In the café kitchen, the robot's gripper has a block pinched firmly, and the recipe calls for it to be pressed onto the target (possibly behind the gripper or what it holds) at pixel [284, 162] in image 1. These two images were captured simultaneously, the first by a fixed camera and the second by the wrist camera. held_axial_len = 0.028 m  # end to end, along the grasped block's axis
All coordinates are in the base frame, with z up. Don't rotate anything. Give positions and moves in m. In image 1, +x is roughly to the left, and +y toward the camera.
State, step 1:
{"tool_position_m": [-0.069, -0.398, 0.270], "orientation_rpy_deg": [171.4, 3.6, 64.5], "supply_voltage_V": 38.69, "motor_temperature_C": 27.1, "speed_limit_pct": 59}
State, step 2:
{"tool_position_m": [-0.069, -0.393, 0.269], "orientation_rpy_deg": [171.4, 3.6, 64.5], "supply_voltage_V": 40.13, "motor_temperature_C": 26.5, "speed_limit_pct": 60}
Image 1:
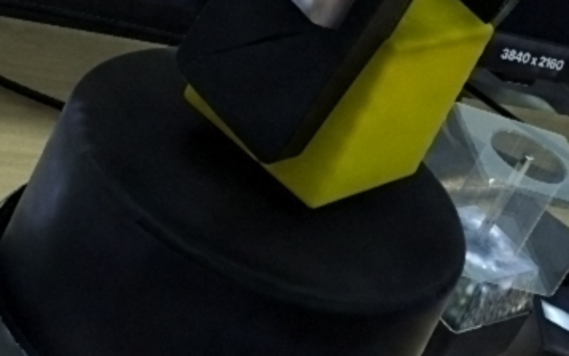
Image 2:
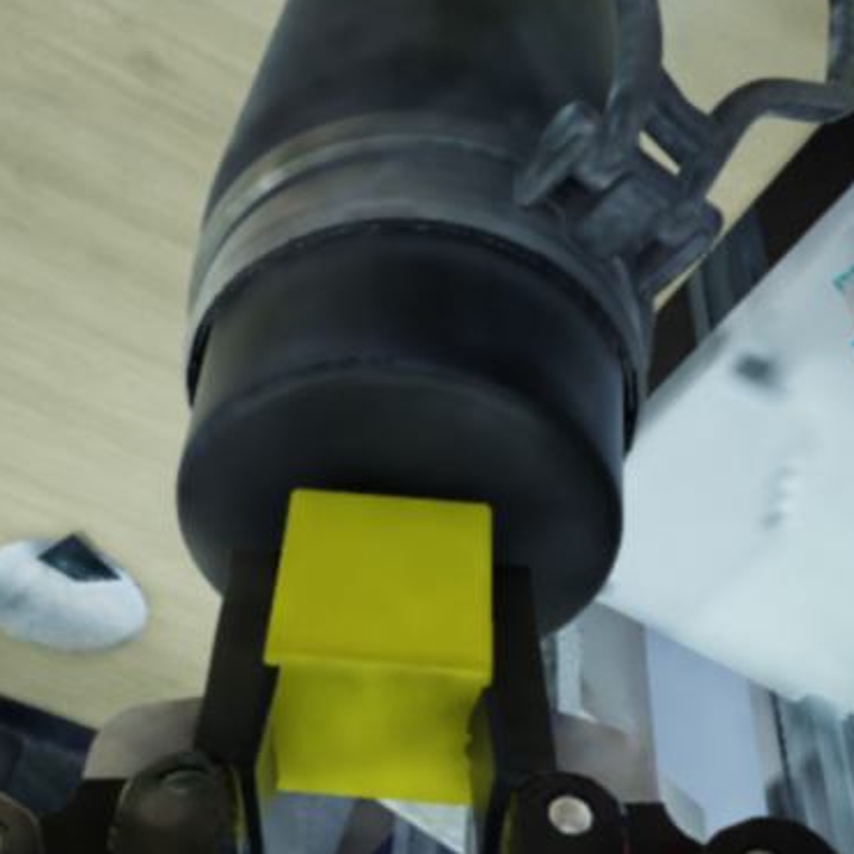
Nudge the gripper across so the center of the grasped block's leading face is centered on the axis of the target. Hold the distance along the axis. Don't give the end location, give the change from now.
[0.001, 0.000, 0.000]

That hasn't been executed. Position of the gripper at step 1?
[-0.069, -0.398, 0.270]
